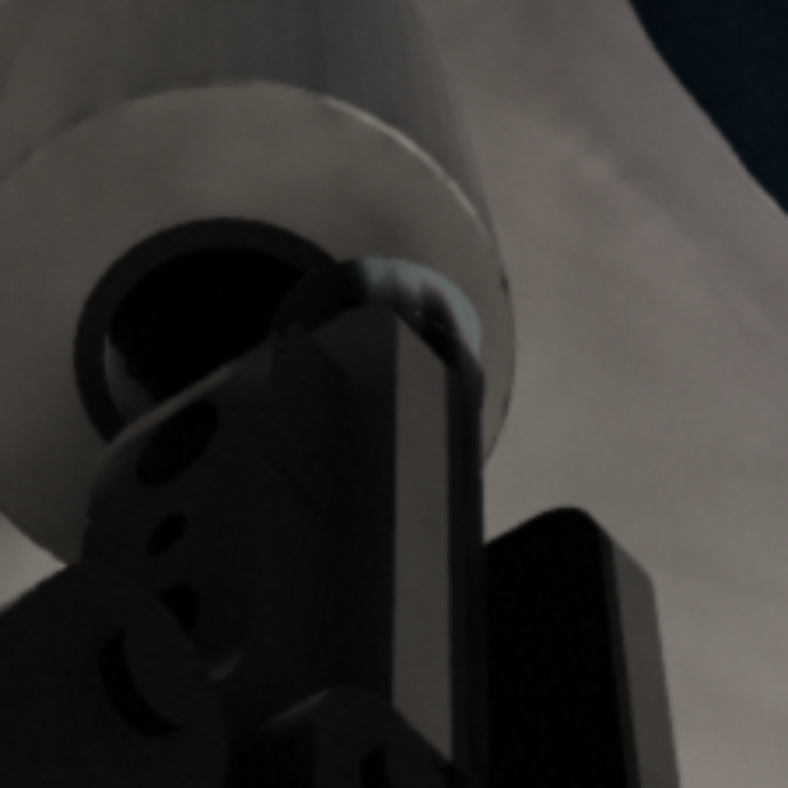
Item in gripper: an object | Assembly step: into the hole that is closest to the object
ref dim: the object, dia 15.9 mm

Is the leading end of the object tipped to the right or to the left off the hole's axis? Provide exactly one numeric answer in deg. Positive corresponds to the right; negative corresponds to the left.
3

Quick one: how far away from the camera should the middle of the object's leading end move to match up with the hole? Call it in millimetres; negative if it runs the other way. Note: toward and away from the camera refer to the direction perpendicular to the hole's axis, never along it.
4.9

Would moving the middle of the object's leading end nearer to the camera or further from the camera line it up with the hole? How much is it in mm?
further, 4.9 mm

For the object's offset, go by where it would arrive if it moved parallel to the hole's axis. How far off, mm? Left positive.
-11.4 mm

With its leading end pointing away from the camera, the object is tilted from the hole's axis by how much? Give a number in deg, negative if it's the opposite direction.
-15

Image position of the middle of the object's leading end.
(375, 340)

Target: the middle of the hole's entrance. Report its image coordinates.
(227, 361)

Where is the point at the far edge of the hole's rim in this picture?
(232, 470)

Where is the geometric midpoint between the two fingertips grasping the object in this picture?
(398, 568)

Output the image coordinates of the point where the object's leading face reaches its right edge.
(483, 340)

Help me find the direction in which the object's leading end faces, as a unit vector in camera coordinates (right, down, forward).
[0.02, -0.65, 0.76]

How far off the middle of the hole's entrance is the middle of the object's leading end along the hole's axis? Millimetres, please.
8.4 mm

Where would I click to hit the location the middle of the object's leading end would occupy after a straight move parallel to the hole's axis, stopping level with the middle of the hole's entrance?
(371, 297)

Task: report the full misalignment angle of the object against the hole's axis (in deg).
16°

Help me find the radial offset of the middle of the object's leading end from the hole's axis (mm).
12.5 mm
